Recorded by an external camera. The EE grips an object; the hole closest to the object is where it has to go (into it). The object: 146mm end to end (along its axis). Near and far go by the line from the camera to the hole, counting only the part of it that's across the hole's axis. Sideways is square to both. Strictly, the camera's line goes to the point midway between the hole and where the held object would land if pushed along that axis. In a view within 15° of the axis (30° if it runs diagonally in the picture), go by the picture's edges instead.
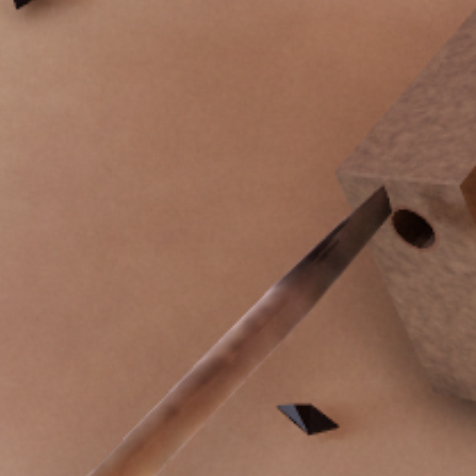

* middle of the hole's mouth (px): x=413, y=229
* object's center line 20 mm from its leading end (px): x=287, y=303
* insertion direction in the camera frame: [0.50, -0.66, 0.56]
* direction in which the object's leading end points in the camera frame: [0.51, -0.60, 0.62]
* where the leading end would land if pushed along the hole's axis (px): x=400, y=183
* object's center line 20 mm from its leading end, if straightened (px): x=290, y=316
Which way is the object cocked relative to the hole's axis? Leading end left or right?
right
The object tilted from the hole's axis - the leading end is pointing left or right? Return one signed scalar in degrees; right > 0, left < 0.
3
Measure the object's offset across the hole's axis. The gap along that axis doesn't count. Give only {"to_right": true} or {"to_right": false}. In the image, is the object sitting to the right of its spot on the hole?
{"to_right": false}
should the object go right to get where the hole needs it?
yes
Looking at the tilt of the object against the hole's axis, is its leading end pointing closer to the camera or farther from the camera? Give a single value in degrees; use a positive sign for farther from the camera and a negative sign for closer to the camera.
4
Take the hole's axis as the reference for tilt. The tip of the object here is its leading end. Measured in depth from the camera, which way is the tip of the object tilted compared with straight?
Away from the camera
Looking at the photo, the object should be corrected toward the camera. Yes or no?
No
